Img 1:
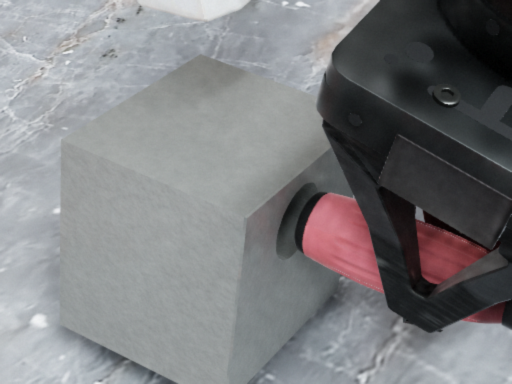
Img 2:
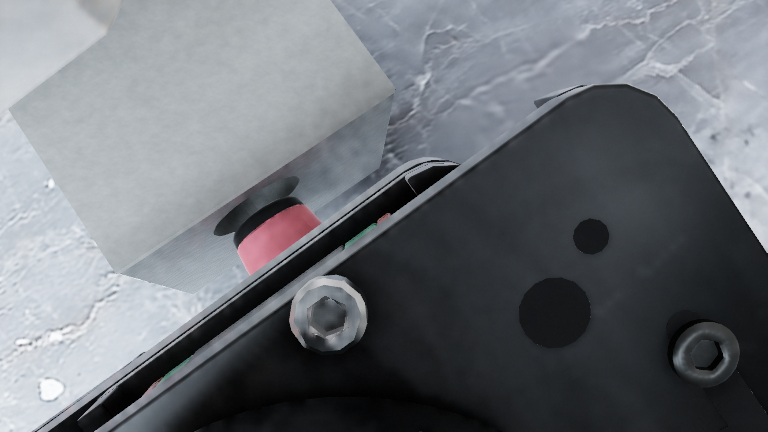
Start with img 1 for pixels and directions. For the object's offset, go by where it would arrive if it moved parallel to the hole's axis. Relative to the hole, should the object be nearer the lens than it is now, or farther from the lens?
Farther

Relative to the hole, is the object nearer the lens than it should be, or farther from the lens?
Nearer

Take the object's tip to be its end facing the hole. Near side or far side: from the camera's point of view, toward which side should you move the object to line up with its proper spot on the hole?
Far side

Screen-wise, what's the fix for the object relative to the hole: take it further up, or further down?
Take it further down on the screen.
